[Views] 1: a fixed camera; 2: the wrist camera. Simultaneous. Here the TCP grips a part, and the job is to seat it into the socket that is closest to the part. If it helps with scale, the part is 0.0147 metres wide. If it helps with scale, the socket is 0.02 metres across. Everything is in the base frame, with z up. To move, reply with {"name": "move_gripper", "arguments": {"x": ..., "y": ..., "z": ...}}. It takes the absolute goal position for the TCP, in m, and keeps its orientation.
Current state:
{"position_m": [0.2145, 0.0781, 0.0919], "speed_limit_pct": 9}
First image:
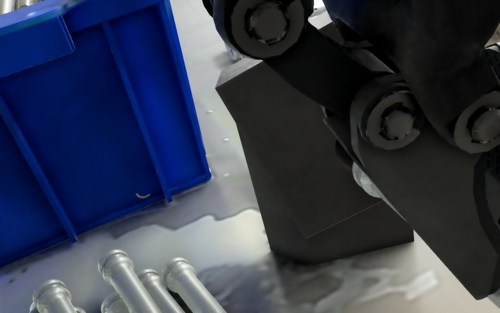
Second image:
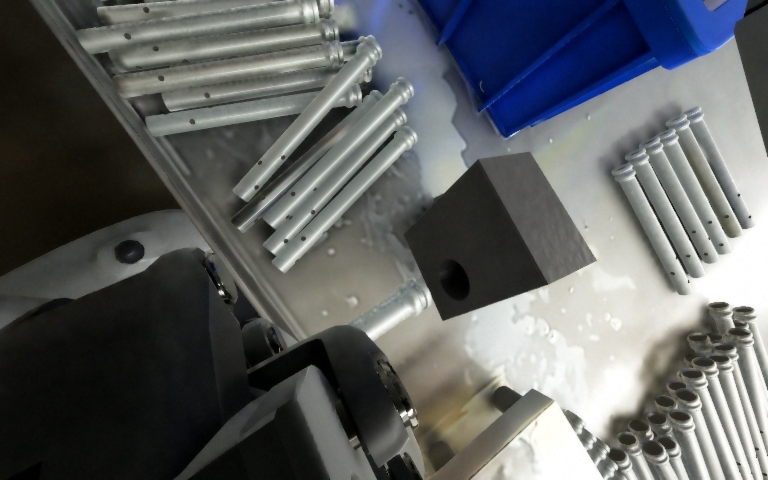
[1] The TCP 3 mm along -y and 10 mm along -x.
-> {"name": "move_gripper", "arguments": {"x": 0.2045, "y": 0.0751, "z": 0.0919}}

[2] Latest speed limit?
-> 9%
